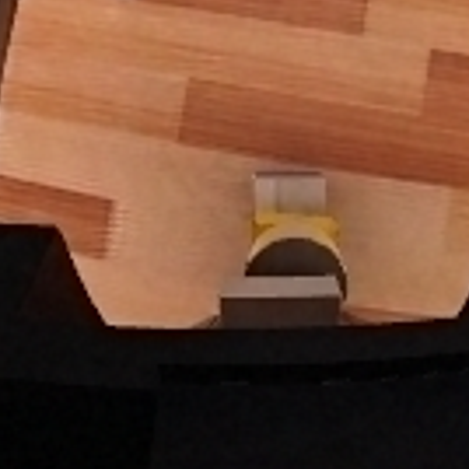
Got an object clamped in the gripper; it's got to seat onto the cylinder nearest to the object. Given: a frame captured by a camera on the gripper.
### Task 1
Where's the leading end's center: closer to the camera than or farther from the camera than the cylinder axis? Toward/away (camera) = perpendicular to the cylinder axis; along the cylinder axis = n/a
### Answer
farther

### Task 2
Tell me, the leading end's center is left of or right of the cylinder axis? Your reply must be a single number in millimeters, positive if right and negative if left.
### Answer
-4.6

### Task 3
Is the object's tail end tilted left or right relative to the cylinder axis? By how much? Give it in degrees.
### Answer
Can't tell exactly from this view: probably between 21° left and 13° right. I'd look again from closer, or from another side.
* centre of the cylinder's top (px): (295, 288)

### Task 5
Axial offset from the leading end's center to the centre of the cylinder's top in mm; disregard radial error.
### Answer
Unclear when looking along the axis: about 9 to 29 mm. A look from the side would settle it.
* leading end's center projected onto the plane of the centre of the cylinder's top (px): (280, 313)
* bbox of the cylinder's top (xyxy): [241, 236, 348, 337]
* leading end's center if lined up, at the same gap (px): (296, 300)
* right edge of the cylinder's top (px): (349, 285)
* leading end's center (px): (279, 326)

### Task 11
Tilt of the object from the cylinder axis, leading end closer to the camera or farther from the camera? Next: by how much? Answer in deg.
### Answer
Unclear from this view: probably between 31° closer and 2° farther. I'd look again from closer, or from another side.
